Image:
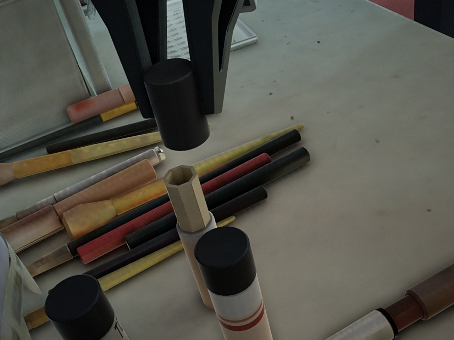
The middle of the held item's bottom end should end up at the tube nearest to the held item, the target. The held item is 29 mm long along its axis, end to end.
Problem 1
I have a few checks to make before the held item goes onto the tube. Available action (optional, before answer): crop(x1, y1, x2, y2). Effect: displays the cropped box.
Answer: crop(120, 50, 290, 220)
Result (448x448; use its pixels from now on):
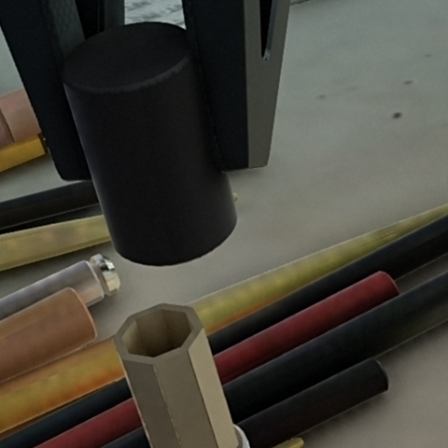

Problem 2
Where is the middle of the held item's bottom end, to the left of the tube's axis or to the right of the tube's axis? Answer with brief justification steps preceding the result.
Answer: Leading end at [175, 230], tube at [158, 332]
Gap along the axis ≈ 17.2 mm
Pushed straight on, it lands at [202, 320]
Its miss has a component of 46.3 px right
Scale that way ≈ 6.58 px/mm
Offset = 46.3 / 6.58 = 7.0 mm
Answer: Right

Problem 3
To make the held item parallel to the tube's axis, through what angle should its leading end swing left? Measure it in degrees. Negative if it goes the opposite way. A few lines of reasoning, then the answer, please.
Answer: Leading end at [175, 230]
20 mm back along its center line: [143, 111]
If it were straight, that would be at [140, 112]
The difference has a component of 3.3 px right
At about 7.37 px/mm, that's 3.3 / 7.37 = 0.4 mm
Its rear end leans asin(0.4 / 20) = 1° that way, so its leading end points left
Answer: -1

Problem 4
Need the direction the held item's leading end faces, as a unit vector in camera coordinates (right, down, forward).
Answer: [0.17, 0.76, 0.62]

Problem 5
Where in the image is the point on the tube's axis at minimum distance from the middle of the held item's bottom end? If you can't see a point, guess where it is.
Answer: [128, 242]
